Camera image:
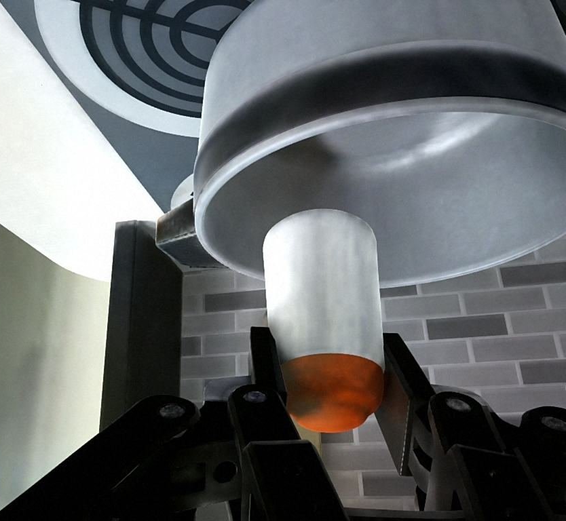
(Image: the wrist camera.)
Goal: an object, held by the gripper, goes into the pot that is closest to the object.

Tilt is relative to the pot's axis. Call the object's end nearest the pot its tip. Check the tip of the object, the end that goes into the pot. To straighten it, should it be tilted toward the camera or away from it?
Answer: Toward the camera
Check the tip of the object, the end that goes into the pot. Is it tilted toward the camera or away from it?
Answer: Away from it
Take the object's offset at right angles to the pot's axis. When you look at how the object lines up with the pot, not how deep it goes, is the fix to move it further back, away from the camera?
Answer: Yes
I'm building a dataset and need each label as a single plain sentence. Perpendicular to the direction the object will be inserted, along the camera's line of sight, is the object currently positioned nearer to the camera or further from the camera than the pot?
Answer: It is positioned nearer to the camera.
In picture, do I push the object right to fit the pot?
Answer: Yes
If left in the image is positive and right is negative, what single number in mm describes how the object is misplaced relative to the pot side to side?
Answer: +21.7 mm
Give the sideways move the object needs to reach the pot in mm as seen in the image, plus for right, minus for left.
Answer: +21.7 mm
